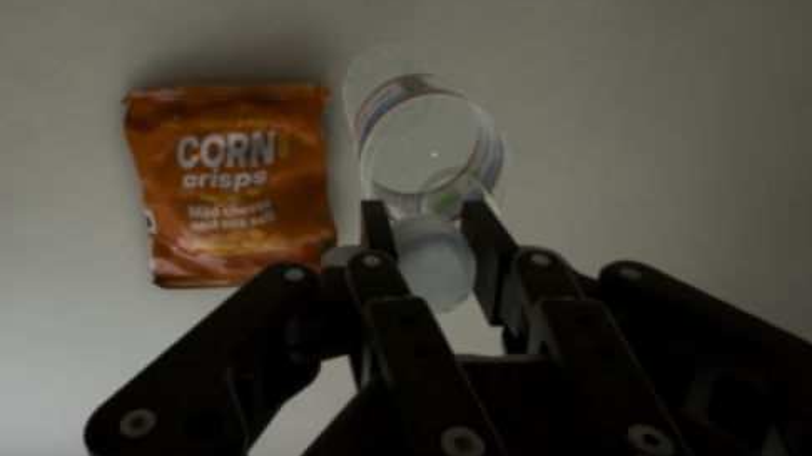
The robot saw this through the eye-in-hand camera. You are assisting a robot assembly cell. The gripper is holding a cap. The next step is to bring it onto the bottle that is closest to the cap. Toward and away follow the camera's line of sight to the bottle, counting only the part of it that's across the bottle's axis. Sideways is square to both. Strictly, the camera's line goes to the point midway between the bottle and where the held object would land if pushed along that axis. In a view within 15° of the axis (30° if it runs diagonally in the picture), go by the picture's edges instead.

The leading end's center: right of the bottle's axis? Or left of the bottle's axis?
Left
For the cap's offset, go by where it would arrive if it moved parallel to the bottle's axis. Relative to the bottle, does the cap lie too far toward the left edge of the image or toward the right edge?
It lies too far toward the left edge.
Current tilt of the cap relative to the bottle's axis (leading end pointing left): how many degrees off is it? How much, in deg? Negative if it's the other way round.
2.3
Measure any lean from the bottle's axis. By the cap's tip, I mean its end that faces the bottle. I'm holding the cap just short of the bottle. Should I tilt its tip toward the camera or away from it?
Toward the camera.
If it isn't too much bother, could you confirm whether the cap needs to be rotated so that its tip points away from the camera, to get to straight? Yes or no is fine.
No
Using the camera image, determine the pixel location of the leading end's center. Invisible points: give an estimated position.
(421, 254)
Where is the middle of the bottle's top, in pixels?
(455, 204)
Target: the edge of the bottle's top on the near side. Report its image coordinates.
(440, 172)
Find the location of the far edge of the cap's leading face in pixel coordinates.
(439, 290)
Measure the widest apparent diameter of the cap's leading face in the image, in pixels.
91
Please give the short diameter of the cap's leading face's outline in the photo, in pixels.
81
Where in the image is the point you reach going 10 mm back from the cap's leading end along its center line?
(428, 269)
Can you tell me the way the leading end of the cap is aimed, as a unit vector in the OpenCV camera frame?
[-0.05, -0.29, 0.95]
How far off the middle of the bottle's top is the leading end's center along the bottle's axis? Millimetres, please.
34.7 mm
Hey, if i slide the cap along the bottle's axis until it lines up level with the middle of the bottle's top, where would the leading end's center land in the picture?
(402, 206)
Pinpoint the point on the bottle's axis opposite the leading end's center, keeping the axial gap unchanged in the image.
(483, 252)
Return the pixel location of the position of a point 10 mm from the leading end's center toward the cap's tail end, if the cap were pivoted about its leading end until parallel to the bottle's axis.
(427, 272)
